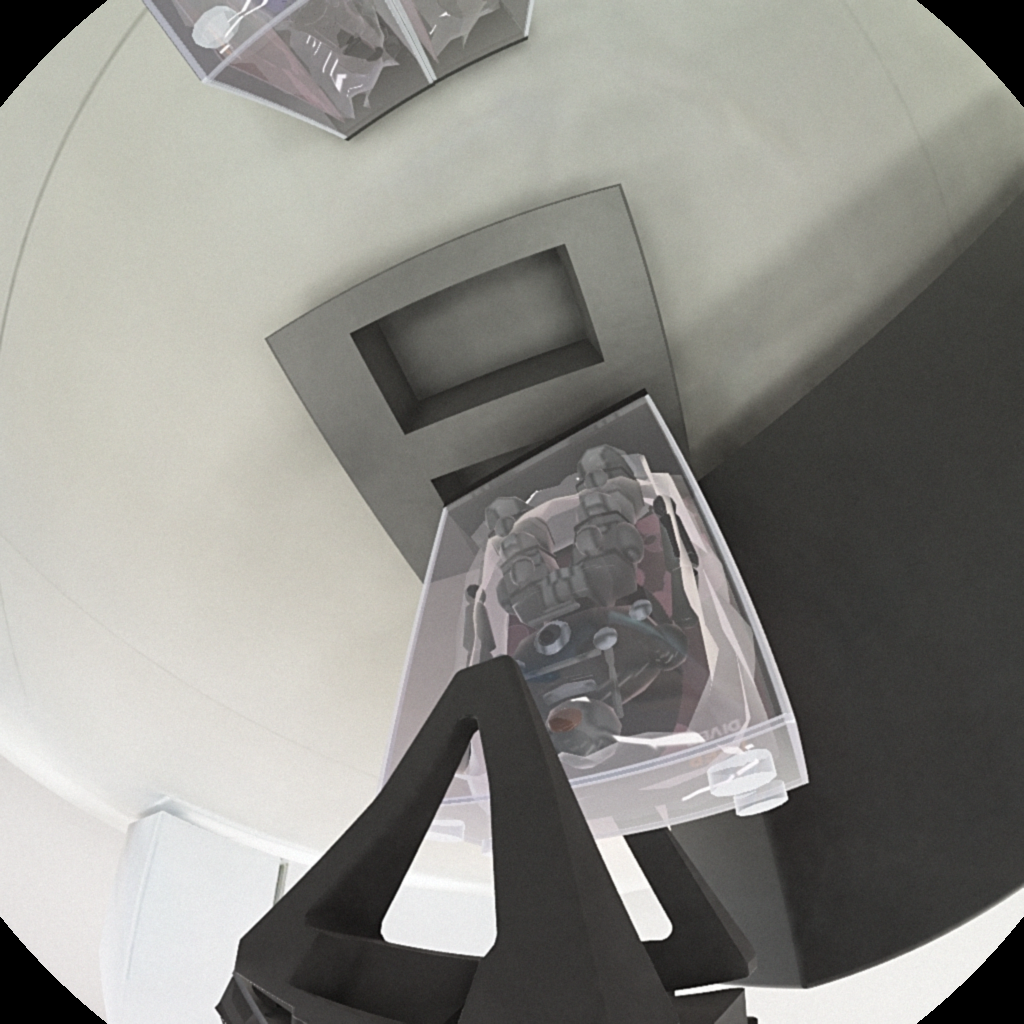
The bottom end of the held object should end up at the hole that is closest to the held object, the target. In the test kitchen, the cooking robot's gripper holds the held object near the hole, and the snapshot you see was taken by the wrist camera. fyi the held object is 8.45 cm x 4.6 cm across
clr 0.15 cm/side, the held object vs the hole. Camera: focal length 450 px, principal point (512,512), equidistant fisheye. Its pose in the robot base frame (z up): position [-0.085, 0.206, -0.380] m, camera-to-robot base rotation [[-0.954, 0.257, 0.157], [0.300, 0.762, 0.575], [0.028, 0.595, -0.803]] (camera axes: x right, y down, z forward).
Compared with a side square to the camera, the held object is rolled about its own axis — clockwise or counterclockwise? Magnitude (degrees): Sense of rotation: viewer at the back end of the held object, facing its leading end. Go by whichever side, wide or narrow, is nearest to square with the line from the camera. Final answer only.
25° counterclockwise

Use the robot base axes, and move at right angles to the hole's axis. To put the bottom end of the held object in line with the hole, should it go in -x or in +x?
+x

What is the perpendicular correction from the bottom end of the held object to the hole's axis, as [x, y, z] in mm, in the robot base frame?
[13.8, 16.5, 0.0]

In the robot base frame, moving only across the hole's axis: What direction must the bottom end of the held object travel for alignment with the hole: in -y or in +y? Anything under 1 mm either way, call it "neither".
+y

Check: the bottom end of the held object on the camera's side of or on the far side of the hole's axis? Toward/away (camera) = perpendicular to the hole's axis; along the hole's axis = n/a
Camera's side

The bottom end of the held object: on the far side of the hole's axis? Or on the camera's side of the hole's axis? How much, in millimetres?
18 mm to the camera's side

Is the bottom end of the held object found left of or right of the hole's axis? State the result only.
Right

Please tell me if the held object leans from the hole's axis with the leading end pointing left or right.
Right

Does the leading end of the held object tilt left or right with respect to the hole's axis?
Right

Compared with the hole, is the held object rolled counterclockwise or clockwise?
Counterclockwise

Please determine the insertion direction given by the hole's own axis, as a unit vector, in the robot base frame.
[0.00, 0.00, -1.00]

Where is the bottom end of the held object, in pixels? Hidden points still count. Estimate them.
(571,492)

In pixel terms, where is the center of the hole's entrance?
(540,491)

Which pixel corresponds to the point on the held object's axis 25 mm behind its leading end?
(575,535)

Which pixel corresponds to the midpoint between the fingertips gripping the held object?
(543,710)

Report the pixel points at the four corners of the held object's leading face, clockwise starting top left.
(445,499), (644,387), (694,485), (512,572)

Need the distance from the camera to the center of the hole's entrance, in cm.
20.4 cm

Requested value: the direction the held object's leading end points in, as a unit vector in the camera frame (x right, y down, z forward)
[0.04, -0.60, 0.80]

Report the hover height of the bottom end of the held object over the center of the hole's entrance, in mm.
30

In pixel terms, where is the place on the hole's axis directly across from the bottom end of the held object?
(547,533)

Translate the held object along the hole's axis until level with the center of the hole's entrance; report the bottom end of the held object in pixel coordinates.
(561,452)
